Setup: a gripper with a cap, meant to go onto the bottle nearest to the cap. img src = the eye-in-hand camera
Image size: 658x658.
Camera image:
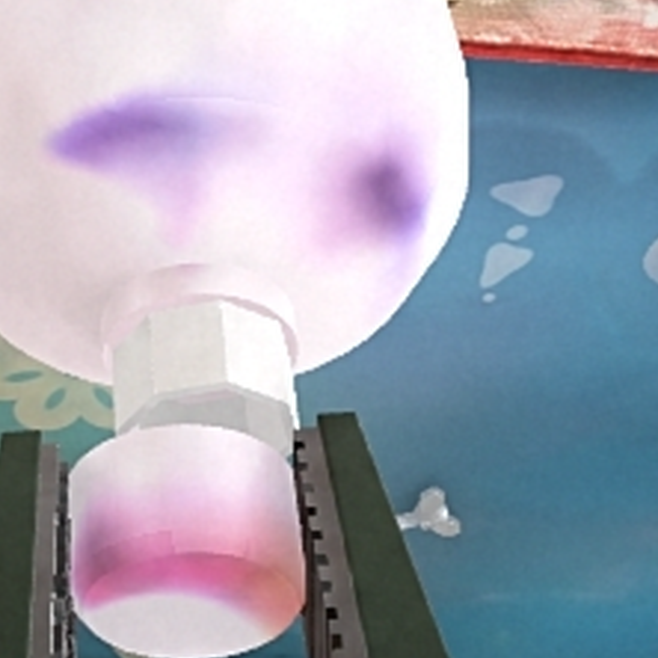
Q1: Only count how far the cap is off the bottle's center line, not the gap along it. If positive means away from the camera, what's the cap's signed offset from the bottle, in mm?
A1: +5 mm
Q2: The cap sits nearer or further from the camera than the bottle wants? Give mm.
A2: Further, 5 mm.
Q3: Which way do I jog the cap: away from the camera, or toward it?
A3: toward
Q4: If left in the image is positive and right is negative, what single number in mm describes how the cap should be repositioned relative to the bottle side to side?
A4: -4 mm
